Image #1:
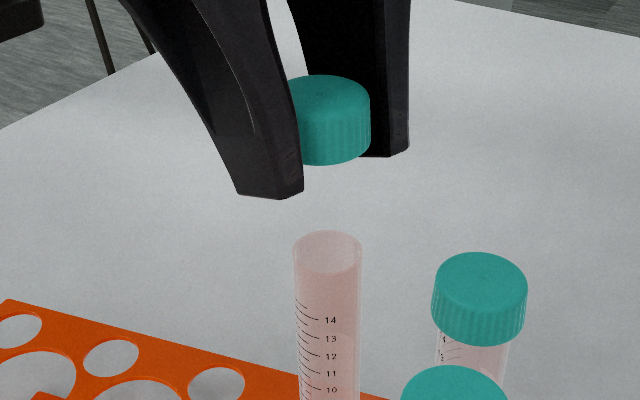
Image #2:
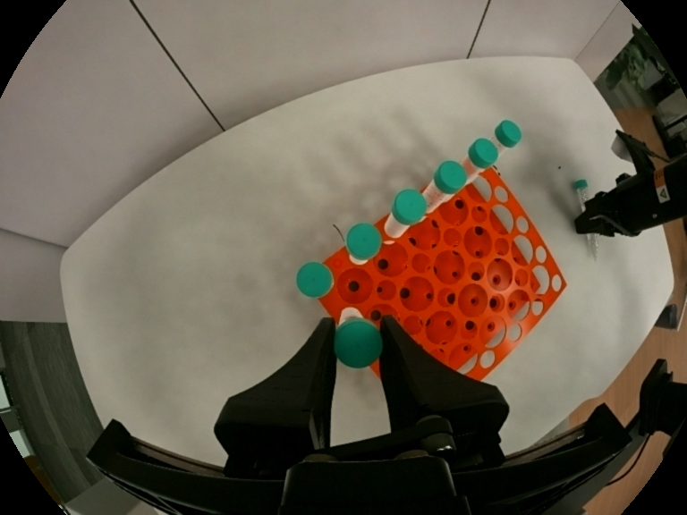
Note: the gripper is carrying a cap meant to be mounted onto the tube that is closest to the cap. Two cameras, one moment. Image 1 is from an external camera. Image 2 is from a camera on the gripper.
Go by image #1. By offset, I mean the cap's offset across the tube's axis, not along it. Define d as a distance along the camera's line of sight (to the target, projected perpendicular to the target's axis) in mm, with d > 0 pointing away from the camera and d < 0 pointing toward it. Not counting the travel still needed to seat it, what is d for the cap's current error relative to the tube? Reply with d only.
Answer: -0.9

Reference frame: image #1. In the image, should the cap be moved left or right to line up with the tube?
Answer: Right

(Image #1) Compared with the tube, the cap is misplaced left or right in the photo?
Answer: Left

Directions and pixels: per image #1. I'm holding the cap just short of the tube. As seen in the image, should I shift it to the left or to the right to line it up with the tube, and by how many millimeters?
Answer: To the right, 1.5 mm
